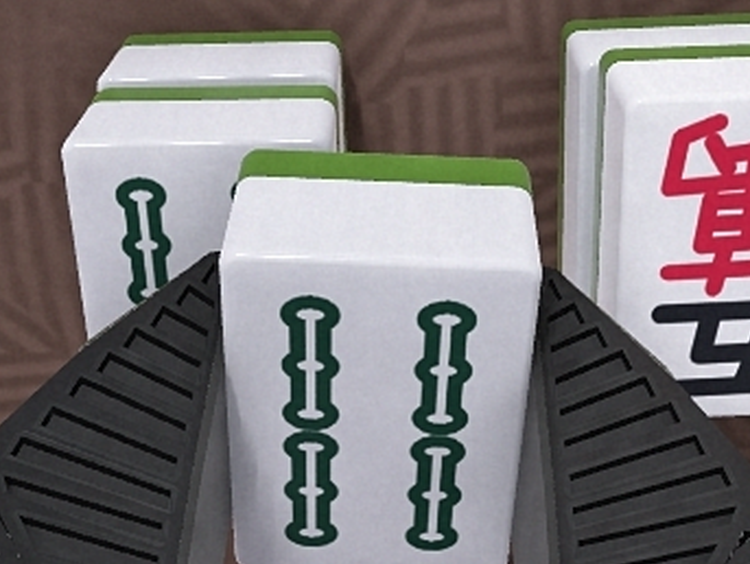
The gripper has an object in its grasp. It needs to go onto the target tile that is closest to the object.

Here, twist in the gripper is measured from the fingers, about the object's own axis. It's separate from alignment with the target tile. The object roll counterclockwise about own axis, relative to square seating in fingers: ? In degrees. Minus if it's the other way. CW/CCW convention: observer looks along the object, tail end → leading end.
1

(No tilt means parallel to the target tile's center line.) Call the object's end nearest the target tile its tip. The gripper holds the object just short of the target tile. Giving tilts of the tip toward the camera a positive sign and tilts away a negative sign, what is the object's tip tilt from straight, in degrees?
+9°

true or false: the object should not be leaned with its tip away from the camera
false

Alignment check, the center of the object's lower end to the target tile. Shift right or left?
left

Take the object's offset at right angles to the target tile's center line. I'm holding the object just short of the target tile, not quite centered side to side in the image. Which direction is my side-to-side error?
Rightward.

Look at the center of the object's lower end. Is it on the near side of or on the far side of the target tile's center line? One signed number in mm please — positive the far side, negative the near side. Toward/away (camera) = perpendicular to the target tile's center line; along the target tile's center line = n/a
-6

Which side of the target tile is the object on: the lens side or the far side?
the lens side

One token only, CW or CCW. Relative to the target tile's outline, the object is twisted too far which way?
CW

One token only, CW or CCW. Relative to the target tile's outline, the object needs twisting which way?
CCW
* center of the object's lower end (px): (381, 313)
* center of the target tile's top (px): (209, 309)
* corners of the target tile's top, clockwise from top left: (55, 140), (331, 136), (344, 457), (101, 461)
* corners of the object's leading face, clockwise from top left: (242, 143), (530, 155), (498, 456), (254, 447)
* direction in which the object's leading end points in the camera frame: [0.00, -0.58, 0.81]
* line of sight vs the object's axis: 35°
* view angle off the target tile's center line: 27°
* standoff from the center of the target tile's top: 5 mm
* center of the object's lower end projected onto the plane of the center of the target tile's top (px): (381, 296)
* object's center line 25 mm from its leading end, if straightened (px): (380, 408)
